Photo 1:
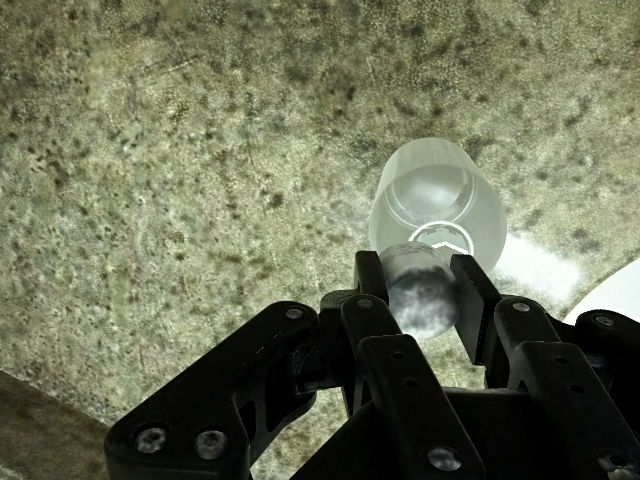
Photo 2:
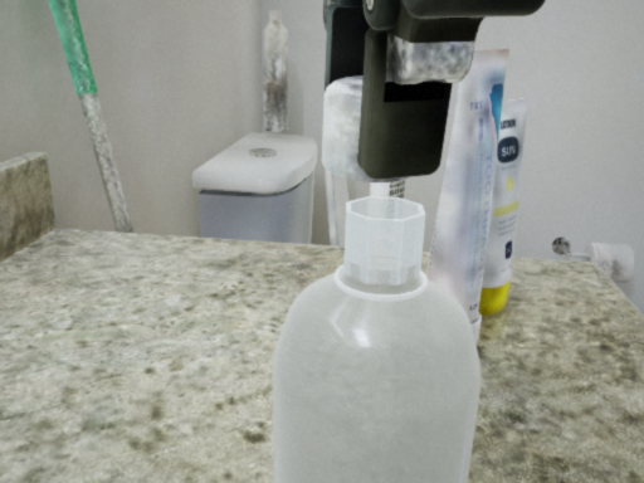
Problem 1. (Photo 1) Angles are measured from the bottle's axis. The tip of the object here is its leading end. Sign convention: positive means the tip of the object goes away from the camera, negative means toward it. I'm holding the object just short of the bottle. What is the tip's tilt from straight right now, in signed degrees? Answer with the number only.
-4
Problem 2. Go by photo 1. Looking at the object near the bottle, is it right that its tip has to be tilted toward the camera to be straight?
No
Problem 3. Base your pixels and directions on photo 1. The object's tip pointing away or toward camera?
toward
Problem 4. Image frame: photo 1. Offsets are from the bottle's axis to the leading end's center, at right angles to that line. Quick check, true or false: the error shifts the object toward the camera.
True
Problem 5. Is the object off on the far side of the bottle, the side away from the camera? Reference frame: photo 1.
No
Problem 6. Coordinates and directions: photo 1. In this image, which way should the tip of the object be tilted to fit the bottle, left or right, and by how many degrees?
Right, 9 degrees
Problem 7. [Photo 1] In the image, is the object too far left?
Yes
